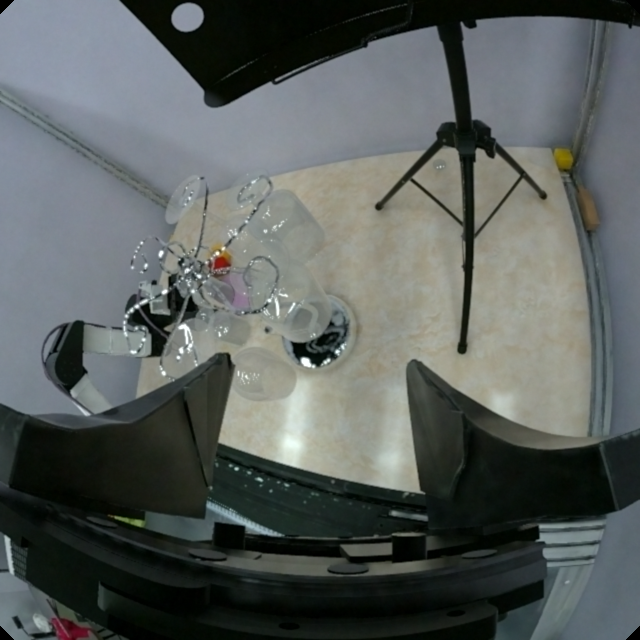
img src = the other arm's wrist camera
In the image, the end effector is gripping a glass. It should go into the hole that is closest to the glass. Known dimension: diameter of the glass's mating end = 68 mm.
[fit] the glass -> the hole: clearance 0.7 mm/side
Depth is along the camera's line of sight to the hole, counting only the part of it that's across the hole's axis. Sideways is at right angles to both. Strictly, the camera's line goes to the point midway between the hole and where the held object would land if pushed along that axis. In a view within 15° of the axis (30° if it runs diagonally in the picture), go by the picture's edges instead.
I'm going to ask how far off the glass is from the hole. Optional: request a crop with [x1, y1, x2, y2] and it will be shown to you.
[170, 230, 270, 330]
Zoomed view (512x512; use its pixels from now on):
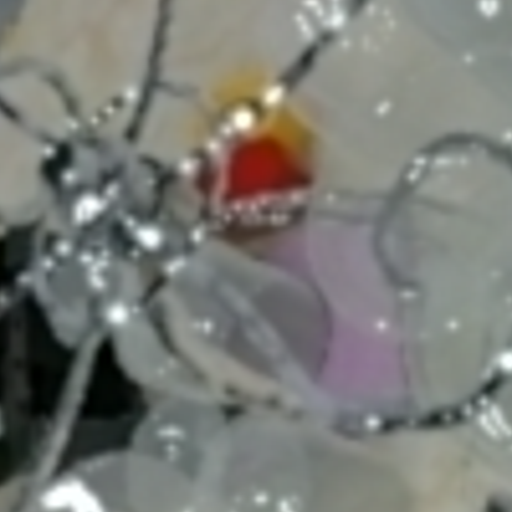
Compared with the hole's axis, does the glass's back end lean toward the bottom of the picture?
Yes
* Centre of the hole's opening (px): (274, 348)
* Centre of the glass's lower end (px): (271, 348)
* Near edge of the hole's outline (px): (321, 370)
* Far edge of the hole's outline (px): (230, 328)
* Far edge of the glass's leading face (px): (227, 327)
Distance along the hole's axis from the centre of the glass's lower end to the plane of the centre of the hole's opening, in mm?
Can't tell exactly from this far: roughly 0 to 28 mm. A closer look would settle it.
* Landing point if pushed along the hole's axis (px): (274, 349)
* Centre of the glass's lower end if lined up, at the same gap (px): (271, 347)
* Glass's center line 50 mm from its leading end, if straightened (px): (197, 312)
